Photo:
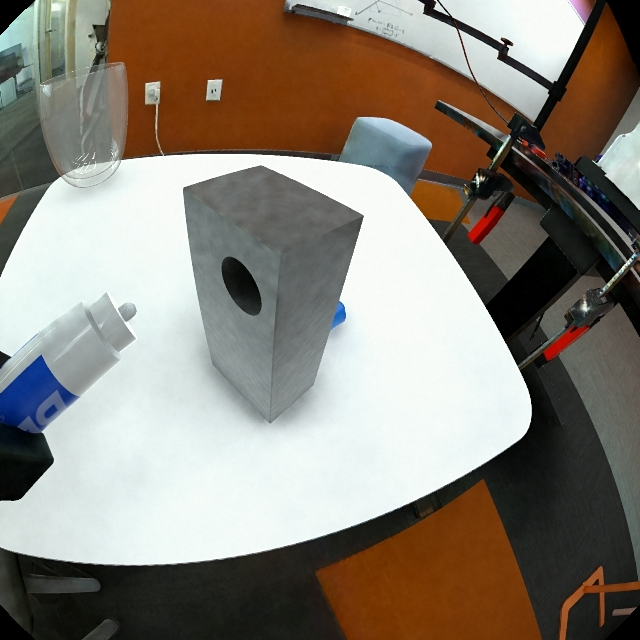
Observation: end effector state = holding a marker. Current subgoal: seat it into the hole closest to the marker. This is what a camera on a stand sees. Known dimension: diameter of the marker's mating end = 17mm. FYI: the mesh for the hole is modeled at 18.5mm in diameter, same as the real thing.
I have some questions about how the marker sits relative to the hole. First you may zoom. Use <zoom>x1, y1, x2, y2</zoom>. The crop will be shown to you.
<zoom>0, 60, 380, 440</zoom>
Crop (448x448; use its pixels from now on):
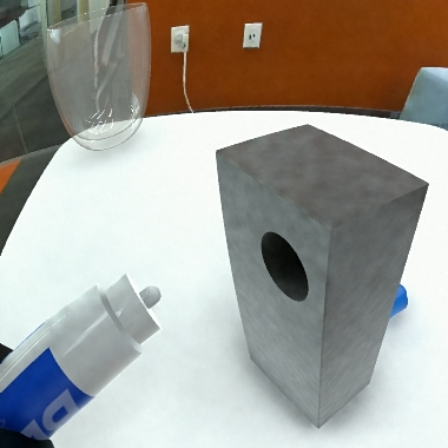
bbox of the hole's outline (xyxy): [261, 231, 308, 301]
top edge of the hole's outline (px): x=265, y=232
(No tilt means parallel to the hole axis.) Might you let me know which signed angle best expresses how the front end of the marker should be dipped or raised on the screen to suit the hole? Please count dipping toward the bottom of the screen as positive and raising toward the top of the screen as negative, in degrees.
+4°
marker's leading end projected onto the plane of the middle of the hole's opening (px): x=278, y=226
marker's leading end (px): x=159, y=289
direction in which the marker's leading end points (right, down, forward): [0.70, -0.56, 0.45]
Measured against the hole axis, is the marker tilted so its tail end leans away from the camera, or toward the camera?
away
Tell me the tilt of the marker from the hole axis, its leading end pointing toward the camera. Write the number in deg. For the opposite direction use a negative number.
8
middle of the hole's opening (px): x=283, y=267
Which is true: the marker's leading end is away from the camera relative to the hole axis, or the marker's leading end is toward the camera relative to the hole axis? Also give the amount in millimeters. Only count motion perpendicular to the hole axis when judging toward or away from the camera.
toward, 7.5 mm
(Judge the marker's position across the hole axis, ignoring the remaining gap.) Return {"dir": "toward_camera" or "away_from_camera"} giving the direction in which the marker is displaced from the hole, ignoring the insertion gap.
{"dir": "toward_camera"}
